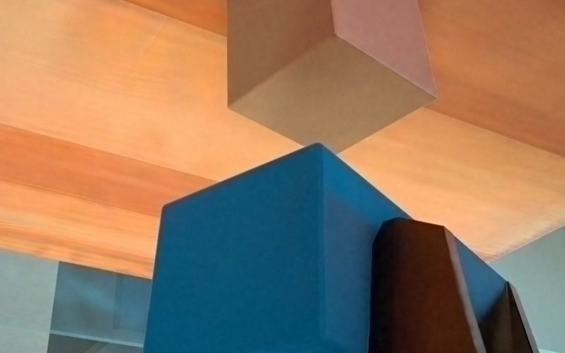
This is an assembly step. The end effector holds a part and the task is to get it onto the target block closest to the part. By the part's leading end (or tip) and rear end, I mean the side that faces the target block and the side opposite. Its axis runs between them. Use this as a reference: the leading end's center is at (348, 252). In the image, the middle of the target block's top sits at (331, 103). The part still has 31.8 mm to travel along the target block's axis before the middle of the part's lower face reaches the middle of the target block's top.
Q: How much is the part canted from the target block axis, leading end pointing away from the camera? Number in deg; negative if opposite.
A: 3
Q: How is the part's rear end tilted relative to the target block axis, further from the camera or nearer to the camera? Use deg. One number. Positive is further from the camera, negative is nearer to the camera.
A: -3
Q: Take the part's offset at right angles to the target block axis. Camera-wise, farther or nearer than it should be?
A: Nearer
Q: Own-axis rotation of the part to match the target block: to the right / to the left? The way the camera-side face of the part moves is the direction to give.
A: left
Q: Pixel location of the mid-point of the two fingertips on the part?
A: (318, 258)
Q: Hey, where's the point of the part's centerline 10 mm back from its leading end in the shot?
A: (350, 309)
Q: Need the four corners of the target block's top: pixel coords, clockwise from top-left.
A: (223, 108), (335, 31), (441, 98), (329, 160)
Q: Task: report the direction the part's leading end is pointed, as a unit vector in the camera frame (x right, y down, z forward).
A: [0.06, -0.80, 0.60]
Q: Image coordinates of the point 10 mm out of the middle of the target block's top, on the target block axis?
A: (336, 147)
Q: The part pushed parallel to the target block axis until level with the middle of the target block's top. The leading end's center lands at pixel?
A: (331, 100)
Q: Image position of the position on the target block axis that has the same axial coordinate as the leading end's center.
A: (348, 255)
